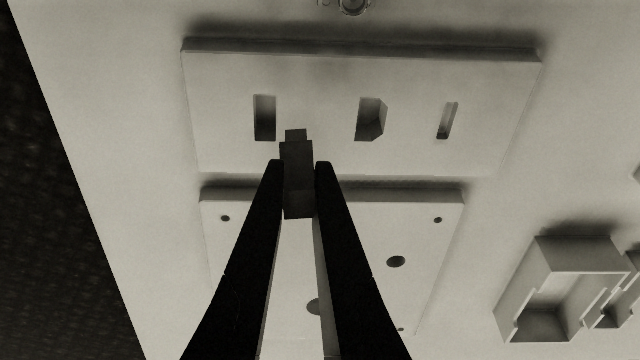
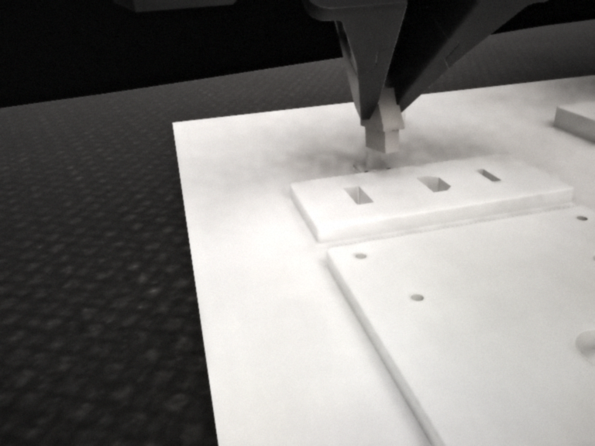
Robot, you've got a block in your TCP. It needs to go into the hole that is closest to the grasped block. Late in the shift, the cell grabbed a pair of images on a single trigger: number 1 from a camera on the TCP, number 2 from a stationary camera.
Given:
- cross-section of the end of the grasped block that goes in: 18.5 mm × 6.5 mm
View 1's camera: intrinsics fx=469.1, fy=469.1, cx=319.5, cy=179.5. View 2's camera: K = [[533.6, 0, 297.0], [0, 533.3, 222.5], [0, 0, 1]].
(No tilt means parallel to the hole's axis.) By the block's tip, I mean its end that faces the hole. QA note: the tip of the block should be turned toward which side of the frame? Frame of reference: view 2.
Left

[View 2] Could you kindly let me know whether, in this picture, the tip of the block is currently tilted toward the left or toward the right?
The tip is tilted toward the right.

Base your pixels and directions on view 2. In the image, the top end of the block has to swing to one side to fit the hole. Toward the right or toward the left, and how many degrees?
Toward the right, 3.0°

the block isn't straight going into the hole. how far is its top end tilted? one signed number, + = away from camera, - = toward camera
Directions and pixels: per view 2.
+7.2°

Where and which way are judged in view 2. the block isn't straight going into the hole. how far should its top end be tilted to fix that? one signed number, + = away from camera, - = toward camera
-7.2°

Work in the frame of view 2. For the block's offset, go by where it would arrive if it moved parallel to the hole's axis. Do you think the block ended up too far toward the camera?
No

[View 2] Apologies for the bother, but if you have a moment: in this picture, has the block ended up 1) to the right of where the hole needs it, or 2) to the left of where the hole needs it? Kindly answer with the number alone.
1

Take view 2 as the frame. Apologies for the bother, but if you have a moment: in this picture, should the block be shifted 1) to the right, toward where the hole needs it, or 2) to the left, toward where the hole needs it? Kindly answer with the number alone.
2

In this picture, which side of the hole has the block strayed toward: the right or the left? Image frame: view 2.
It has strayed toward the right.
